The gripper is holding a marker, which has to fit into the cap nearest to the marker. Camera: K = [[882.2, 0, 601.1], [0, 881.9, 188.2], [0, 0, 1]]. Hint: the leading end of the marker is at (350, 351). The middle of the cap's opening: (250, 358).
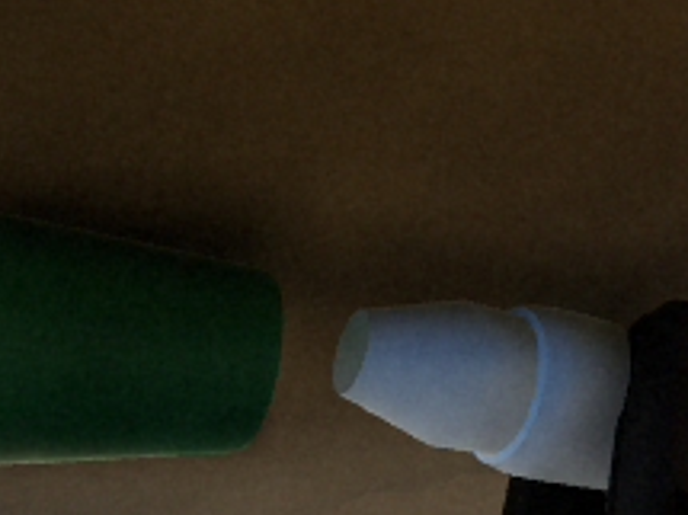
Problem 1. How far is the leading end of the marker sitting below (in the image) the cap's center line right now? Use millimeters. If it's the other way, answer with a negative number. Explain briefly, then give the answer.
Leading end at (350, 351), cap at (250, 358)
Gap along the axis ≈ 8.2 mm
Pushed straight in, it lands at (261, 342)
Its miss has a component of 16.5 px up in the image
Scale that way ≈ 11.56 px/mm
Offset = 16.5 / 11.56 = 1.4 mm
Answer: -1.4

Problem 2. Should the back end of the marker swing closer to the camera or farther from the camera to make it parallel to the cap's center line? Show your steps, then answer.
Leading end at (350, 351)
30 mm back along its center line: (606, 404)
If it were straight, that would be at (601, 374)
The difference has a component of 9.1 px closer to the camera
At about 5.57 px/mm, that's 9.1 / 5.57 = 1.6 mm
Its back end leans asin(1.6 / 30) = 3° that way, so its leading end points farther from the camera
Answer: Farther

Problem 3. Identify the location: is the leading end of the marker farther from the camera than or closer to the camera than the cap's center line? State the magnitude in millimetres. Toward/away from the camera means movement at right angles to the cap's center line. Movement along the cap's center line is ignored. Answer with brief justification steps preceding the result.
Leading end at (350, 351), cap at (250, 358)
Gap along the axis ≈ 8.2 mm
Pushed straight in, it lands at (261, 342)
Its miss has a component of 9.0 px closer to the camera
Scale that way ≈ 3.59 px/mm
Offset = 9.0 / 3.59 = 2.5 mm
Answer: 2.5 mm closer
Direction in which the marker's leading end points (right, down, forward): [-0.80, -0.30, -0.53]
